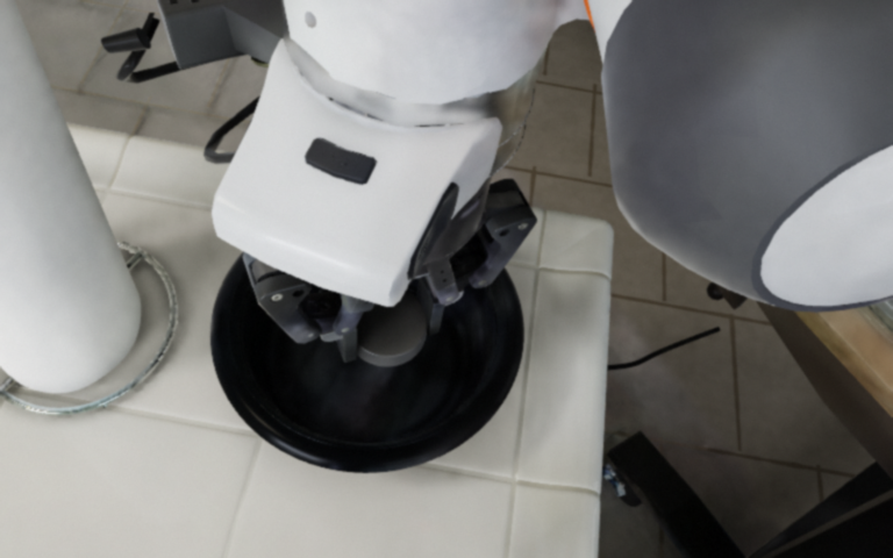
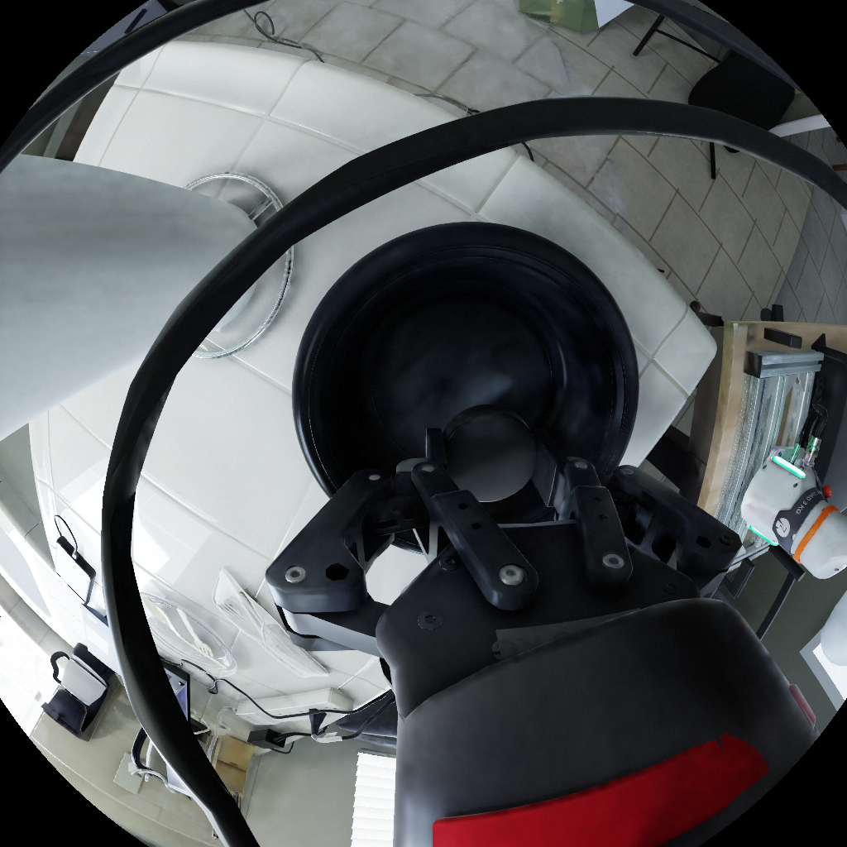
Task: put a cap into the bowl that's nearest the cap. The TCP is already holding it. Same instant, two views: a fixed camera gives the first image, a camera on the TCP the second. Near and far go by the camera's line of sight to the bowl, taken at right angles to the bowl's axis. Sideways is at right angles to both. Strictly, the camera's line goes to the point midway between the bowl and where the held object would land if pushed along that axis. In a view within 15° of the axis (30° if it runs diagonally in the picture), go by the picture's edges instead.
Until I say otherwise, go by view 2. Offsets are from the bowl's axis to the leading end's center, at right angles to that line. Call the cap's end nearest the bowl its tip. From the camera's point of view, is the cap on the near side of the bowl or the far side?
The far side.
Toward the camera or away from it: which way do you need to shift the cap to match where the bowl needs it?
Toward
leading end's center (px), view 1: x=386, y=330
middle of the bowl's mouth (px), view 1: x=369, y=315
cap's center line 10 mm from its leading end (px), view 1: x=387, y=322
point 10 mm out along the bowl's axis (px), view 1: x=369, y=306
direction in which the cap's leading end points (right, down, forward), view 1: [-0.10, 0.52, 0.85]
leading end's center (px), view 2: x=485, y=448
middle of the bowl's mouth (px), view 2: x=476, y=418
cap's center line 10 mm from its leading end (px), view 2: x=489, y=458
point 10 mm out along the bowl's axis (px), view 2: x=479, y=426
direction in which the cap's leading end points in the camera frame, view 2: [0.00, -0.37, 0.93]
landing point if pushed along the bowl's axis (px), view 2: x=484, y=446
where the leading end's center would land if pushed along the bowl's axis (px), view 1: x=386, y=333
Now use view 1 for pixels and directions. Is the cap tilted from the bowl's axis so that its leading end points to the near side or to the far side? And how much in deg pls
0°
